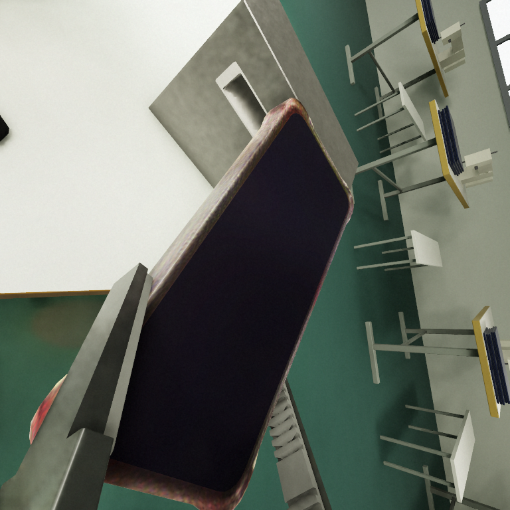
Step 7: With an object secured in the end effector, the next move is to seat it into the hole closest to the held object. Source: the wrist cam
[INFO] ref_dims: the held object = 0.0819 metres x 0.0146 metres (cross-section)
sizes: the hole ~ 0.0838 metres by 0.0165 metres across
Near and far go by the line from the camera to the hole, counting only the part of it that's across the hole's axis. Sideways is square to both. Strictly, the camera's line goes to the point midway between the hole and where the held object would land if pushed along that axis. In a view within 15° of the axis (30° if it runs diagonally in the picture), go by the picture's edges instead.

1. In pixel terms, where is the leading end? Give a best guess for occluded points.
[320, 156]

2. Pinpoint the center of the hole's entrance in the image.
[269, 141]

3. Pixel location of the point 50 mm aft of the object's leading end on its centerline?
[290, 211]

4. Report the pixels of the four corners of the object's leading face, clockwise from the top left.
[280, 110], [300, 98], [354, 196], [335, 200]

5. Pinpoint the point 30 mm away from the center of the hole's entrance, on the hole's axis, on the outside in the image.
[252, 164]

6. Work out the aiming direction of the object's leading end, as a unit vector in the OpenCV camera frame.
[0.43, -0.77, 0.47]

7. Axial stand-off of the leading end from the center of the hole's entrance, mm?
5.3 mm

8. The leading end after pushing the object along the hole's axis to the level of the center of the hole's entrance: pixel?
[322, 152]

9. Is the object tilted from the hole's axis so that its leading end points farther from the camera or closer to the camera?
closer

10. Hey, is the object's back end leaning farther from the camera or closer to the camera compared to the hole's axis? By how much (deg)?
farther, 9°

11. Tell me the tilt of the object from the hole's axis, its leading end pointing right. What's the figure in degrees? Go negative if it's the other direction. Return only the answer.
0

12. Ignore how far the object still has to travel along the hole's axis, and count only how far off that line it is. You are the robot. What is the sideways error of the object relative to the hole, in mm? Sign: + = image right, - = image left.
+33.0 mm

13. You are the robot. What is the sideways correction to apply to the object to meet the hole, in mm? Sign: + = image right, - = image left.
-33.0 mm

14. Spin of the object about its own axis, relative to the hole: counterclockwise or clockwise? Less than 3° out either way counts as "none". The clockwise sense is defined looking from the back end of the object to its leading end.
none
